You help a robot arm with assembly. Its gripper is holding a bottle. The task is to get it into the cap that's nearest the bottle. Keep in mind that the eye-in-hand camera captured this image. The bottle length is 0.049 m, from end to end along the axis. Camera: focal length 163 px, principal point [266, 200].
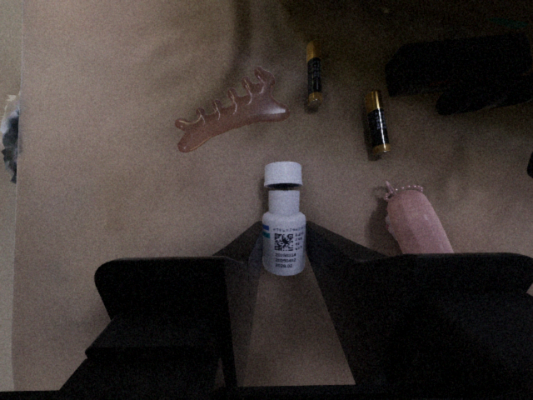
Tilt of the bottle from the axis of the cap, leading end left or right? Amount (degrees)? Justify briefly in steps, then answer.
Leading end at [283, 190]
30 mm back along its center line: [283, 237]
If it were straight, that would be at [284, 239]
The difference has a component of 1.1 px left
At about 1.61 px/mm, that's 1.1 / 1.61 = 0.7 mm
Its back end leans asin(0.7 / 30) = 1° that way, so its leading end points right
=> 1 deg right
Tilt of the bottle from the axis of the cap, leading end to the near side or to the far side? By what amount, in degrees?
8 deg to the near side
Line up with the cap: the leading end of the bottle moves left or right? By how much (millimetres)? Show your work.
Leading end at [283, 190], cap at [283, 186]
Gap along the axis ≈ 3.6 mm
Pushed straight in, it lands at [283, 184]
Its miss has a component of 0.6 px right
Scale that way ≈ 1.58 px/mm
Offset = 0.6 / 1.58 = 0.4 mm
=> 0.4 mm left
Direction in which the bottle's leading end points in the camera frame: [-0.01, -1.00, -0.08]
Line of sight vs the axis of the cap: 82 deg
